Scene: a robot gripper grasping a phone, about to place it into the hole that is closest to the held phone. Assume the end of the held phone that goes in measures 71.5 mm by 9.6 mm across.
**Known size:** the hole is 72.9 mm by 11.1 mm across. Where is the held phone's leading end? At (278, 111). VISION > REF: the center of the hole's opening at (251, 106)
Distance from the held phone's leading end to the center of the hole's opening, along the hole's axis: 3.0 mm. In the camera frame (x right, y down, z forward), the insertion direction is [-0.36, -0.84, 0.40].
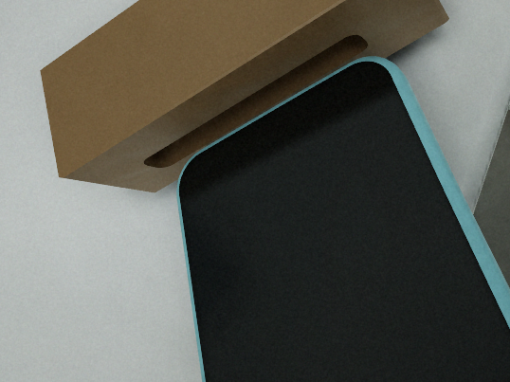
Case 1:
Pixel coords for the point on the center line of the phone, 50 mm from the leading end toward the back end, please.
(328, 280)
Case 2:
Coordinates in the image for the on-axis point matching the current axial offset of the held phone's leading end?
(254, 115)
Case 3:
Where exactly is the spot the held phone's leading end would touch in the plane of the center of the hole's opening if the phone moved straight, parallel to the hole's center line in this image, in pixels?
(274, 102)
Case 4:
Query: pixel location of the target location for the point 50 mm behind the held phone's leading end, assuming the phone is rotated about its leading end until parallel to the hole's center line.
(344, 284)
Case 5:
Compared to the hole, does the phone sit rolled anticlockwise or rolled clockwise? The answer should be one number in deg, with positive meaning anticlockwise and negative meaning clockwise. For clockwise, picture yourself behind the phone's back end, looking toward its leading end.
-2
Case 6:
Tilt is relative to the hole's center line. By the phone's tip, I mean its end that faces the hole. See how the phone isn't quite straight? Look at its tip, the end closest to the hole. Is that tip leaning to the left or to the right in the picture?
Right
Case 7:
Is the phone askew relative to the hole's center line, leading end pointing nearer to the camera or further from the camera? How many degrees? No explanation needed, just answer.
further, 11°
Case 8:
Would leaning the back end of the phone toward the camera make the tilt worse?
Yes
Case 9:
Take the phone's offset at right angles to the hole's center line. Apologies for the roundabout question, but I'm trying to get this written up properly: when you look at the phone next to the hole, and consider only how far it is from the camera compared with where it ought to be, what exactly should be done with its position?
Move it closer to the camera
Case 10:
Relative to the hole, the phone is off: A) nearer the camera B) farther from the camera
B
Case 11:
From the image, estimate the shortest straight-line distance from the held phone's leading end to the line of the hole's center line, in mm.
6.9 mm
